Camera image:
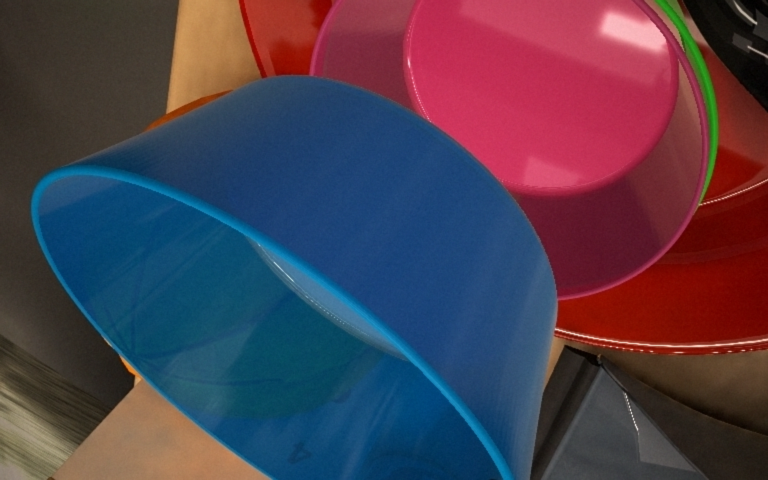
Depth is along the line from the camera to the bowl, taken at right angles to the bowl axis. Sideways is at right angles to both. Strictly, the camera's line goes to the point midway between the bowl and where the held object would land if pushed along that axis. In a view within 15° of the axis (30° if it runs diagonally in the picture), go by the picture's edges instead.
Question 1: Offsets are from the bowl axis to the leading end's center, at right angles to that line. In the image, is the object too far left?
Yes
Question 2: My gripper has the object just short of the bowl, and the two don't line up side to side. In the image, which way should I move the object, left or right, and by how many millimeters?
Right, 10.4 mm
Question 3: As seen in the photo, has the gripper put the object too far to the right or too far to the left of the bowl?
It has put it too far to the left.
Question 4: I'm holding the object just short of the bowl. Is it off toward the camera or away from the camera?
It's off away from the camera.
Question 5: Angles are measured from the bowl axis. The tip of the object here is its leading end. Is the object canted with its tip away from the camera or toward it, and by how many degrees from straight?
Tip toward the camera, 11°
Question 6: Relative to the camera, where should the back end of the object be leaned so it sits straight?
Toward the camera
